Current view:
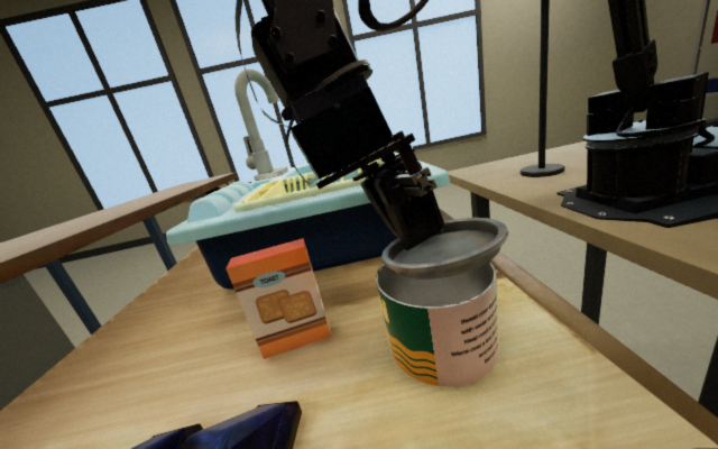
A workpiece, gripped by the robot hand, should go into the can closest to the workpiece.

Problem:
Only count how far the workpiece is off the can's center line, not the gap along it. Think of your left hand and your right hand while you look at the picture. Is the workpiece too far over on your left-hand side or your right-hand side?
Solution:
It's too far over on the right-hand side.

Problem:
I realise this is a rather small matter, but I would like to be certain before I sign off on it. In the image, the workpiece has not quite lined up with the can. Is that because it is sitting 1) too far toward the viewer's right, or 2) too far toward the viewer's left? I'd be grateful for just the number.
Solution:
1

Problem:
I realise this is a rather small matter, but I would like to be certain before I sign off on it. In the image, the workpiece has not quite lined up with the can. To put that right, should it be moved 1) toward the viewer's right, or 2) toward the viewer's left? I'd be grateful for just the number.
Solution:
2

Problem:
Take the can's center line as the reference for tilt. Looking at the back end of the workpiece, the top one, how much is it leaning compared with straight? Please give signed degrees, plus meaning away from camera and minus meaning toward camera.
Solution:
+6°

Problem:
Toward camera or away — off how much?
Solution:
4.1 mm away from the camera.

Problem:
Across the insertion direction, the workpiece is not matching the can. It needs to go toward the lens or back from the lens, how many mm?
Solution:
Toward the lens, 4.1 mm.

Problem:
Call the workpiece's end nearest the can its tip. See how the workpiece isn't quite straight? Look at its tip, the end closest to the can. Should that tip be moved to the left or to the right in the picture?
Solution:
Left

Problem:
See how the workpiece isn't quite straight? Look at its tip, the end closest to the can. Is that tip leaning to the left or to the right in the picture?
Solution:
Right

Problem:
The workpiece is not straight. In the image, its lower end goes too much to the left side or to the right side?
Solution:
right
